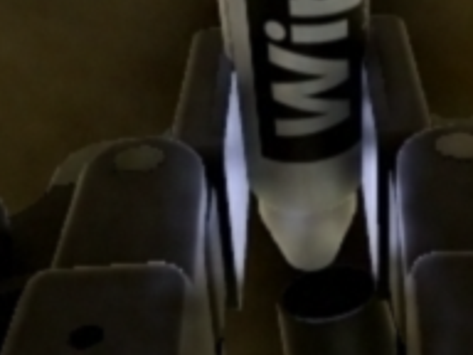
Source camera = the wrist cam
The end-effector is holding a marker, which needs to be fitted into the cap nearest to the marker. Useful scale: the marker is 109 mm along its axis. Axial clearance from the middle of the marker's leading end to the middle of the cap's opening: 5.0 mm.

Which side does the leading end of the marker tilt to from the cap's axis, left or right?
Left
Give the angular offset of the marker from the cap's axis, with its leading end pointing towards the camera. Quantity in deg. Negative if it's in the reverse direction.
-19
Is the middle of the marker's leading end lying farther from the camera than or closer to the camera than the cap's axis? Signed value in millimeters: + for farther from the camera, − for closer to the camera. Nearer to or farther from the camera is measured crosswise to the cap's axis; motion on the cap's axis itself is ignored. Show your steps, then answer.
Leading end at [310, 251], cap at [328, 291]
Gap along the axis ≈ 5.0 mm
Pushed straight in, it lands at [316, 278]
Its miss has a component of 15.4 px farther from the camera
Scale that way ≈ 3.28 px/mm
Offset = 15.4 / 3.28 = 4.7 mm
=> 4.7
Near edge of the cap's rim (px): [334, 317]
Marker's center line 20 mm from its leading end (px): [304, 154]
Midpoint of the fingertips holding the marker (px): [301, 84]
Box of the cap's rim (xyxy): [282, 266, 375, 319]
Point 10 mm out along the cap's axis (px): [315, 235]
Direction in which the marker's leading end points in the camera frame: [0.06, 0.75, 0.65]
